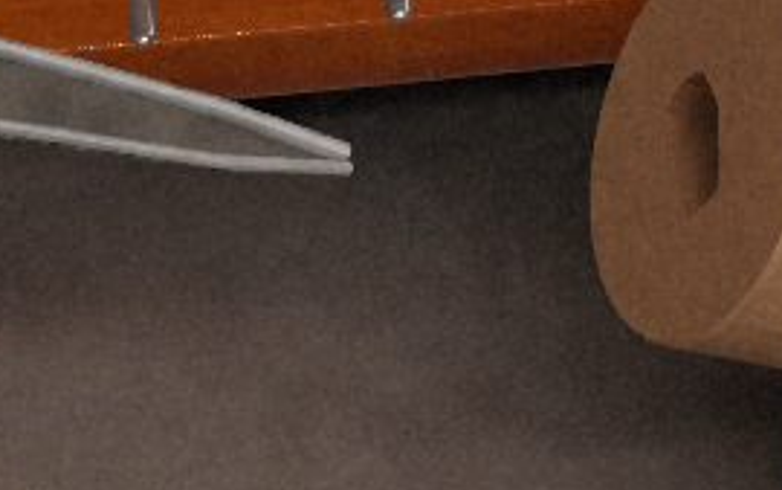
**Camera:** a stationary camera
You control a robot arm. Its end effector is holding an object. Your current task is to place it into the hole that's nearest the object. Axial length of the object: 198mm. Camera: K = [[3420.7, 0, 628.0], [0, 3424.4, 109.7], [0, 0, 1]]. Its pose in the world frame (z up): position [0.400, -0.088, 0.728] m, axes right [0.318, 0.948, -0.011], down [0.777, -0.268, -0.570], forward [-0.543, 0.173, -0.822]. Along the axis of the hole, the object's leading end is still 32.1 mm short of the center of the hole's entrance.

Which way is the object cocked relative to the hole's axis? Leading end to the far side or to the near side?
far side
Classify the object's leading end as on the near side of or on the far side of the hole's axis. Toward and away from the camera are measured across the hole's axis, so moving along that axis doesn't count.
near side
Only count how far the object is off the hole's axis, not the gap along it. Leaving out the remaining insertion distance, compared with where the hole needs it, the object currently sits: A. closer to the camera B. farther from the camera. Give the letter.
A
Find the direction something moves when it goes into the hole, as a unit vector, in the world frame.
[0.15, 0.84, -0.53]
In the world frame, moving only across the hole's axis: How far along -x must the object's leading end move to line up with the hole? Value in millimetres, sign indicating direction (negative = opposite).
+8.1
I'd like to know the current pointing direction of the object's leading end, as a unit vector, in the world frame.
[0.11, 0.81, -0.58]
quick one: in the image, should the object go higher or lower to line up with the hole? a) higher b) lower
a
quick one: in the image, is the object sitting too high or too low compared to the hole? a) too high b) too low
b
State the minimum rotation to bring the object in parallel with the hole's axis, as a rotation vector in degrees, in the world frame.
[3, -2, -2]
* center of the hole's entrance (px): [697, 138]
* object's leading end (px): [348, 160]
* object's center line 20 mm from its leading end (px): [114, 107]
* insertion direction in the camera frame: [0.85, 0.20, 0.50]
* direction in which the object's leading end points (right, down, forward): [0.81, 0.20, 0.56]
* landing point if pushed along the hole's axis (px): [701, 235]
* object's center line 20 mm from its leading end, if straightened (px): [105, 108]
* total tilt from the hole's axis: 4.2°
